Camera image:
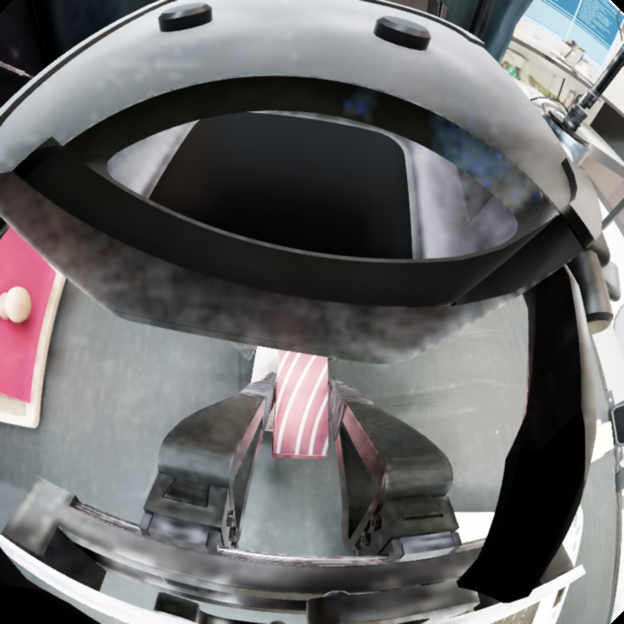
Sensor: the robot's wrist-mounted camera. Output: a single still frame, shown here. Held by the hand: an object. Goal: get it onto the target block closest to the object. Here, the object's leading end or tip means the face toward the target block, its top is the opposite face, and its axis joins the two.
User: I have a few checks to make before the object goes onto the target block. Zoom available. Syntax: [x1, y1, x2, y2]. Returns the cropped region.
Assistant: [190, 270, 430, 510]
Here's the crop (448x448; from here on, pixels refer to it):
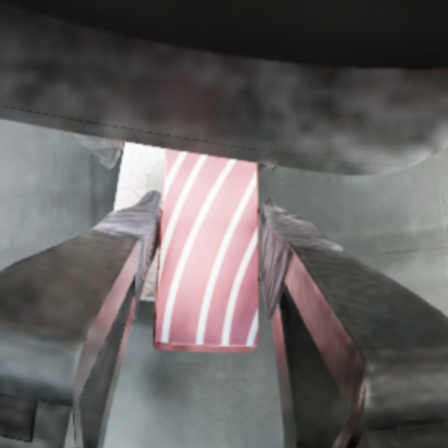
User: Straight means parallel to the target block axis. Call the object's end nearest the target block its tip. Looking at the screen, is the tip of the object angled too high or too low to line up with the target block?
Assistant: Too low
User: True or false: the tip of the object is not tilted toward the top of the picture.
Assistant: True
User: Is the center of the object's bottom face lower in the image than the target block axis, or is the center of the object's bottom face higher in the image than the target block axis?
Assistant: Lower
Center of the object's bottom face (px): (206, 216)
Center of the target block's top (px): (177, 185)
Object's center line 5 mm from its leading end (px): (209, 208)
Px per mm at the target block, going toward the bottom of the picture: 3.2
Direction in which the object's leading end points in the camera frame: [-0.16, 0.62, 0.77]
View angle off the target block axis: 15°
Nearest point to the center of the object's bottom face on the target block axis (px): (177, 172)
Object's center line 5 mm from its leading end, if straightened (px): (207, 212)
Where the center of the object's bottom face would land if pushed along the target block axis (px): (203, 225)
